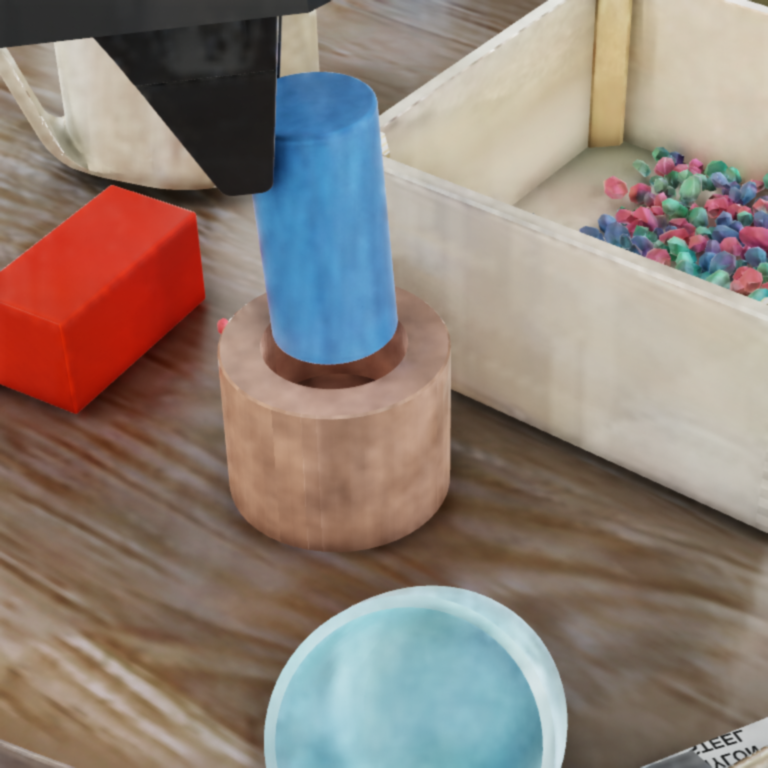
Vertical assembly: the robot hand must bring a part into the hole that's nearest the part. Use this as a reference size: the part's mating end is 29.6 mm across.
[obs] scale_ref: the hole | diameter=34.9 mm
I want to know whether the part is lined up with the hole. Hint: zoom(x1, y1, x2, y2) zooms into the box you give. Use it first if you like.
zoom(100, 70, 530, 500)
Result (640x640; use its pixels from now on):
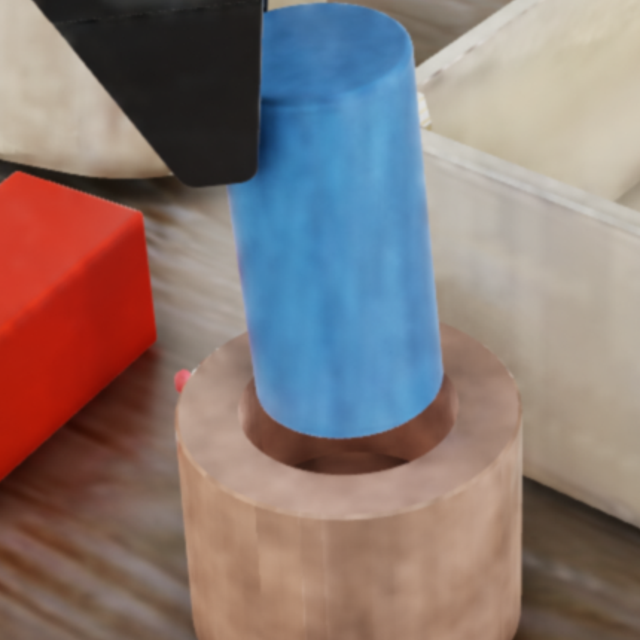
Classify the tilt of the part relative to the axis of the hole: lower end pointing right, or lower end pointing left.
Right
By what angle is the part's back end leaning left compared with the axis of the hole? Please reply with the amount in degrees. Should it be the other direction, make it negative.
+3
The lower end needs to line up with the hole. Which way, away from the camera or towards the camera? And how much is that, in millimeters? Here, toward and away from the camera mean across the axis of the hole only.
Towards, 0.2 mm
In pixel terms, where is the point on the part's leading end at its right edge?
[443, 375]
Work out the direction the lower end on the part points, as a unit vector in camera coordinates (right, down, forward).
[0.07, 0.79, 0.61]
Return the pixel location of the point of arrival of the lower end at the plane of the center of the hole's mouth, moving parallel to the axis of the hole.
[351, 405]
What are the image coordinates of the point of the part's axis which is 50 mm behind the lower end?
[319, 108]
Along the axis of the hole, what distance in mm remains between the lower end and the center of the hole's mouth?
4.4 mm
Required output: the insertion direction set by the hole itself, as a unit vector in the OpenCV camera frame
[0.02, 0.78, 0.62]
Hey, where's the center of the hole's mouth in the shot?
[348, 406]
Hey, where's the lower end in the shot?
[350, 383]
